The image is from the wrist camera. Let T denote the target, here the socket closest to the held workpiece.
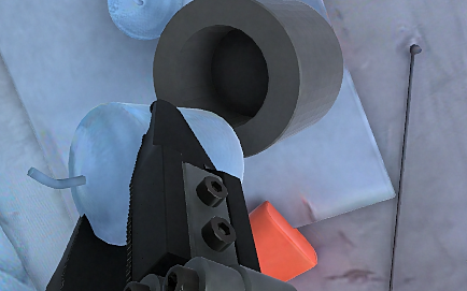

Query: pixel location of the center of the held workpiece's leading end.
[203, 160]

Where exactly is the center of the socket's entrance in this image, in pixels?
[218, 77]

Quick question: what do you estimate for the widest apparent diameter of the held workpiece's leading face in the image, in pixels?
103 px

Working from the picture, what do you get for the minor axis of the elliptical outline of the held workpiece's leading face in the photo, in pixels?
80 px

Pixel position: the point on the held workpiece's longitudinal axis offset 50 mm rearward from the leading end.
[80, 176]

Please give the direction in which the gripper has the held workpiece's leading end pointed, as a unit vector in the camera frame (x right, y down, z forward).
[0.72, 0.02, 0.70]

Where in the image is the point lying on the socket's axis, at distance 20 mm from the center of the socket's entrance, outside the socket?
[189, 83]

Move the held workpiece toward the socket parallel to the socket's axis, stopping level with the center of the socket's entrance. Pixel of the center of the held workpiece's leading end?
[237, 145]

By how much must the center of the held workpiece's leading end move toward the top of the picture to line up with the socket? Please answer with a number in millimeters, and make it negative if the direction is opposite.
25.7

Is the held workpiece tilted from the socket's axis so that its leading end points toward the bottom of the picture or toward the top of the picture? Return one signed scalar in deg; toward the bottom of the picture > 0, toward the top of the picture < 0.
10

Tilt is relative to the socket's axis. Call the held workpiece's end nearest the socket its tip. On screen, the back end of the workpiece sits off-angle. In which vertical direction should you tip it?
Down

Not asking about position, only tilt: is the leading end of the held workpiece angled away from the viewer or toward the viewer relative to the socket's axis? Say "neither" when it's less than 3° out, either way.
toward

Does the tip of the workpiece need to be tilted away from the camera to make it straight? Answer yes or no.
yes

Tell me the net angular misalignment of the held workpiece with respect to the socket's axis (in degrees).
11°
